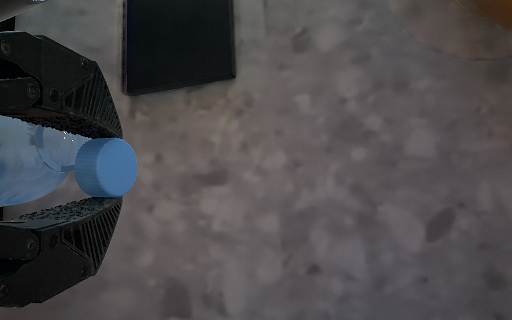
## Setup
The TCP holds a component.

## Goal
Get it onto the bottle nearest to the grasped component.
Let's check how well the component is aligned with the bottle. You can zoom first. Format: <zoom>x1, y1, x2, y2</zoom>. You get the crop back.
<zoom>20, 70, 200, 250</zoom>
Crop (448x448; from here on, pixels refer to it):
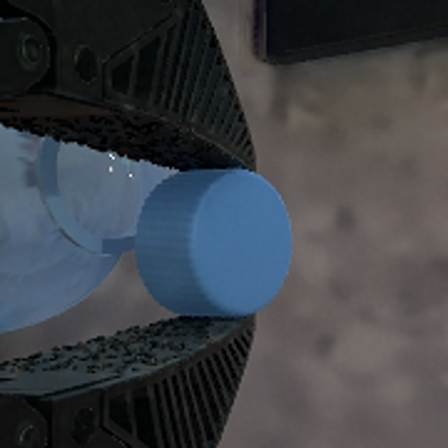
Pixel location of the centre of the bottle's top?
x=147, y=172
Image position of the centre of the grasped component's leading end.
x=193, y=243
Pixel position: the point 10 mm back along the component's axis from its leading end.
x=231, y=242
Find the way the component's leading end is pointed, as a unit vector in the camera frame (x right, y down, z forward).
[-0.94, 0.02, 0.34]
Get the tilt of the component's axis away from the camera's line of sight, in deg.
46°
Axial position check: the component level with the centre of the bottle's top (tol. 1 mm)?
no
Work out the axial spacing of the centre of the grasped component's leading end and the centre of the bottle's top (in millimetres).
5.3 mm
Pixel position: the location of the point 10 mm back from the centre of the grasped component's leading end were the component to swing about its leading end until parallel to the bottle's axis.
x=234, y=238
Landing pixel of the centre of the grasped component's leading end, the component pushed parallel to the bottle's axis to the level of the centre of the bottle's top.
x=172, y=246
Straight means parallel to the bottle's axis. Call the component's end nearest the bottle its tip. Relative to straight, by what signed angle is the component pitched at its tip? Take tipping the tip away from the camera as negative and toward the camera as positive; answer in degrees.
-5°
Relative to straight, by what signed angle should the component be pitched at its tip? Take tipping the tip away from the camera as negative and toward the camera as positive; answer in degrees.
+5°
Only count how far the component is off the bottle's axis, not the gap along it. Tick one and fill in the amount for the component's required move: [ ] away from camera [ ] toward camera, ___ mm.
Toward camera, 3.4 mm
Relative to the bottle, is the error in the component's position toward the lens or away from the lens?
Away from the lens
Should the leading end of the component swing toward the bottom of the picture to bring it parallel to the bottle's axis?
yes
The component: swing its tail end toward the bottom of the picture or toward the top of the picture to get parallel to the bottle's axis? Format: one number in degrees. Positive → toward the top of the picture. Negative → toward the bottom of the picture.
5
